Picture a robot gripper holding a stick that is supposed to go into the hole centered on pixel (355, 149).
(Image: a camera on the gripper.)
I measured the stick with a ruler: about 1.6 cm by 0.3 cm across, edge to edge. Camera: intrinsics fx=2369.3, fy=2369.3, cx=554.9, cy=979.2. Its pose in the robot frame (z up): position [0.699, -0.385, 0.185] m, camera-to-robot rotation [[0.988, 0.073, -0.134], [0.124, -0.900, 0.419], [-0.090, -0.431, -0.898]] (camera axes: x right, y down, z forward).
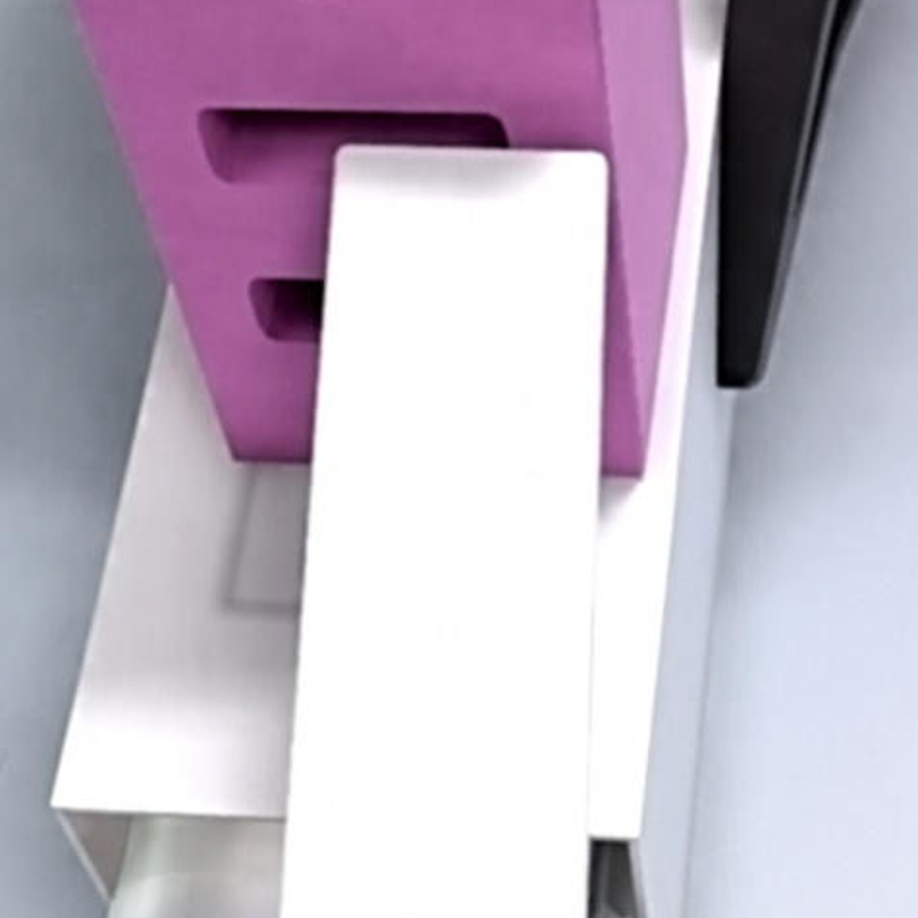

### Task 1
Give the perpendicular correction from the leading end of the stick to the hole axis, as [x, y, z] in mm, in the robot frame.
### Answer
[-8.2, 0.0, -3.0]

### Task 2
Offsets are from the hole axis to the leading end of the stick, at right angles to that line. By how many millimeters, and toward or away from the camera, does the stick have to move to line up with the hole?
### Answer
5.2 mm away from the camera.

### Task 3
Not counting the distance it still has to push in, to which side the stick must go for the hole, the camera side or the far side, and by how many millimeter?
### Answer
To the far side, 5.2 mm.

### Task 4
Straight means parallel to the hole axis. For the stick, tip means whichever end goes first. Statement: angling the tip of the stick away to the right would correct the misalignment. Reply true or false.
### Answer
true

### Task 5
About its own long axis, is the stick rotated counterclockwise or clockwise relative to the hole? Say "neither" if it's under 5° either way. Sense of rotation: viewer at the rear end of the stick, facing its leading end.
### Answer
Clockwise

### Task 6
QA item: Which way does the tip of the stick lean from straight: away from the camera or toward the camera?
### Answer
The tip leans 4° toward the camera.

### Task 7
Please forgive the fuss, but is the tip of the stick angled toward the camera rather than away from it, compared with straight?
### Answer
Yes

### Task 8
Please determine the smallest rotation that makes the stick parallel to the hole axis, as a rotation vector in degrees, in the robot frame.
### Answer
[-6, 0, -5]

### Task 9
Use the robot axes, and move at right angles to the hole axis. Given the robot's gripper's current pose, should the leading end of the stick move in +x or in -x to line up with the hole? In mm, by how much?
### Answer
-x, 8.2 mm

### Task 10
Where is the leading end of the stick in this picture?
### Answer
(472, 162)

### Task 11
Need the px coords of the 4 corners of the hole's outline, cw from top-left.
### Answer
(190, 106), (504, 113), (516, 191), (214, 183)

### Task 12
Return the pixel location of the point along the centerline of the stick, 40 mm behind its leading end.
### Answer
(440, 779)

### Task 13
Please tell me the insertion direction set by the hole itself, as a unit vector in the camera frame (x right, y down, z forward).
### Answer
[0.12, -0.90, 0.42]

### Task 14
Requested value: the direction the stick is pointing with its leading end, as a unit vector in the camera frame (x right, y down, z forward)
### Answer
[0.03, -0.94, 0.33]

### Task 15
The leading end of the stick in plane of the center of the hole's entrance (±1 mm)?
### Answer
No

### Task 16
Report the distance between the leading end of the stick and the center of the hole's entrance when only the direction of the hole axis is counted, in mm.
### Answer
3.7 mm

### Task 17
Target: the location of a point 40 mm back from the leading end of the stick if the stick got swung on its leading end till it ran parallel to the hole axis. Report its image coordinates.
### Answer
(366, 741)

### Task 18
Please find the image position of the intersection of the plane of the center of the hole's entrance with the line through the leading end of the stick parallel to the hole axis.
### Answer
(481, 115)
